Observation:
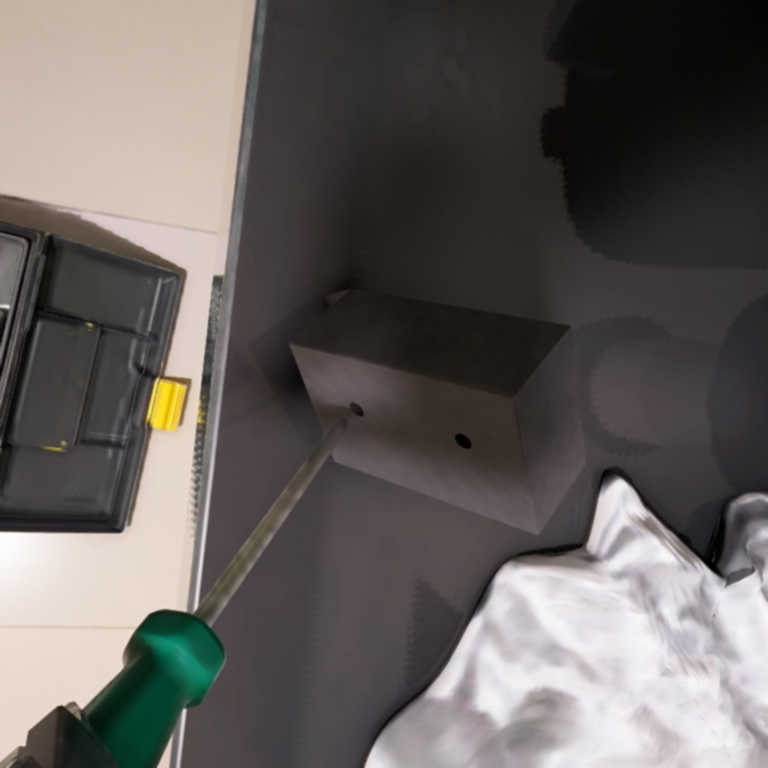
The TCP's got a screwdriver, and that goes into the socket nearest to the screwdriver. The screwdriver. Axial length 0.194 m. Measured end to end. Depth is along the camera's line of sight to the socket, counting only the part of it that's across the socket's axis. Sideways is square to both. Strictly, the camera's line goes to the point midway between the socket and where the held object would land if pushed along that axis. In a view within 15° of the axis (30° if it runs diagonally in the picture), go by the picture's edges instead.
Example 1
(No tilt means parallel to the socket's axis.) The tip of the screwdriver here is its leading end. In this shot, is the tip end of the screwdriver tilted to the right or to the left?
It's tilted to the left.
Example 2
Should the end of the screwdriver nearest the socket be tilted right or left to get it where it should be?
right
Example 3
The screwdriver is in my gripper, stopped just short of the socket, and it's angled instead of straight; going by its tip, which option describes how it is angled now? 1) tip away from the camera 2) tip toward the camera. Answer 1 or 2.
1
